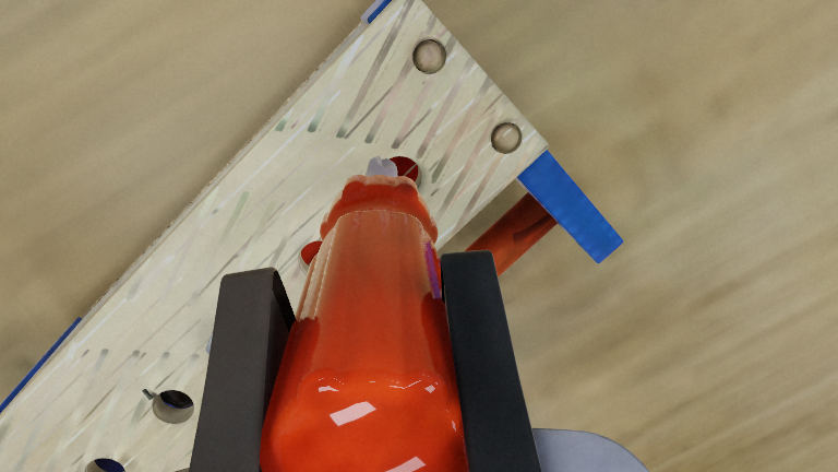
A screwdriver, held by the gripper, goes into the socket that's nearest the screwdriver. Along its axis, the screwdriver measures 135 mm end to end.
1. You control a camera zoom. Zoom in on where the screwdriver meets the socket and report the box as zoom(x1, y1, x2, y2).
zoom(280, 30, 450, 200)
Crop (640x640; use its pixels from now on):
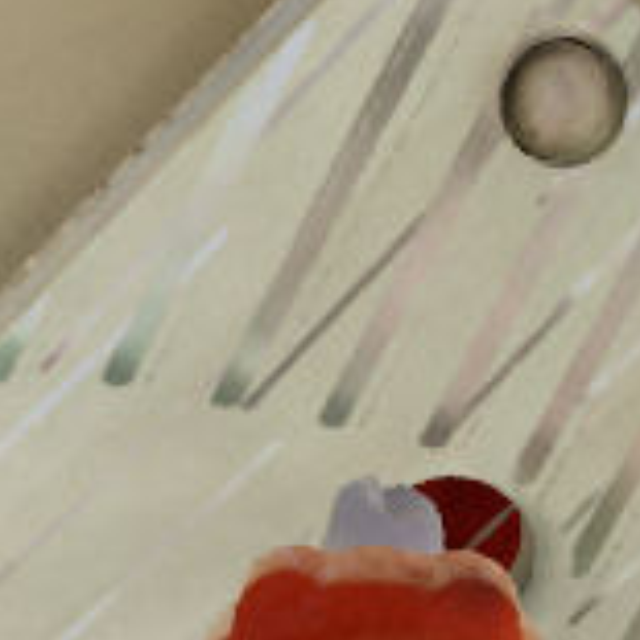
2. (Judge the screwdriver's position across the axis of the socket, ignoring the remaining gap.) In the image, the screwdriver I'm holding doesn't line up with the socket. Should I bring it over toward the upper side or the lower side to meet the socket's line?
lower
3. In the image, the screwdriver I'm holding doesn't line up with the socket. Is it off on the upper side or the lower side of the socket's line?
upper
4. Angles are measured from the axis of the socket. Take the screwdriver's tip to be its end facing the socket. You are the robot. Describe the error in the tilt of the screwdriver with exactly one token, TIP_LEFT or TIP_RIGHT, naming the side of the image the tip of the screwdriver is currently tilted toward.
TIP_RIGHT
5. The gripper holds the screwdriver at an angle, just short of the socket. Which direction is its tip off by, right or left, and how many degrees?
Right, 3 degrees
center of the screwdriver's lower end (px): [379, 503]
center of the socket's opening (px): [450, 556]
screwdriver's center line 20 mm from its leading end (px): [379, 568]
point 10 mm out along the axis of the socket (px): [460, 586]
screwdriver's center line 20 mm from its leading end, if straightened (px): [394, 565]
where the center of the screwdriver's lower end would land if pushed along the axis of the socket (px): [372, 471]
